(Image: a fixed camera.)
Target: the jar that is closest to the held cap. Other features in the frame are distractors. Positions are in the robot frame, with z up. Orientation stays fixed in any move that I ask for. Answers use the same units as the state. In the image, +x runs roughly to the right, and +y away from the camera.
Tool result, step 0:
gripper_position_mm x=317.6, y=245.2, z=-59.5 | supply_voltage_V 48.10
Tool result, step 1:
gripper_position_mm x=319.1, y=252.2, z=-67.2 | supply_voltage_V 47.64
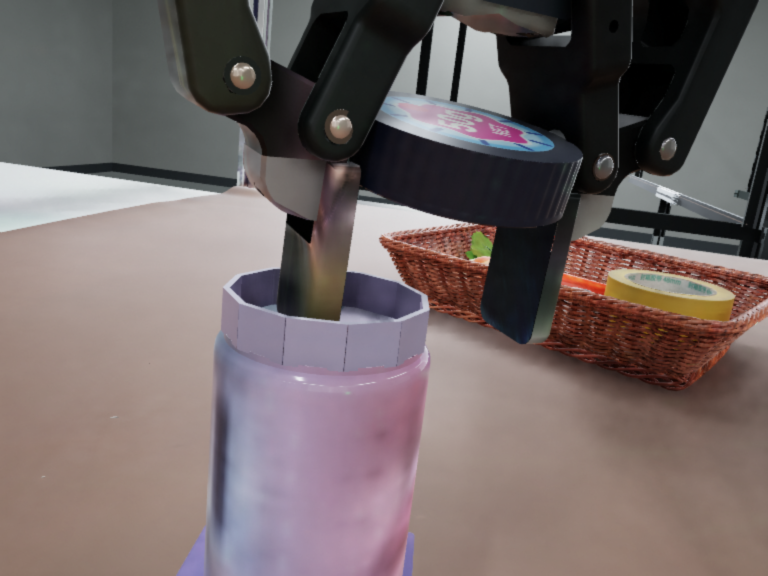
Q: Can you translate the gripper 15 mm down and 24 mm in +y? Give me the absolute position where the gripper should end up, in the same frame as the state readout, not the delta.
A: x=319.1, y=276.2, z=-82.2
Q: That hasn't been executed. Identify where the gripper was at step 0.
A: x=317.6, y=245.2, z=-59.5
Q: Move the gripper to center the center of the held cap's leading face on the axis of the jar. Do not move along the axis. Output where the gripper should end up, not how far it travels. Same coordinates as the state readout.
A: x=295.1, y=247.4, z=-67.2
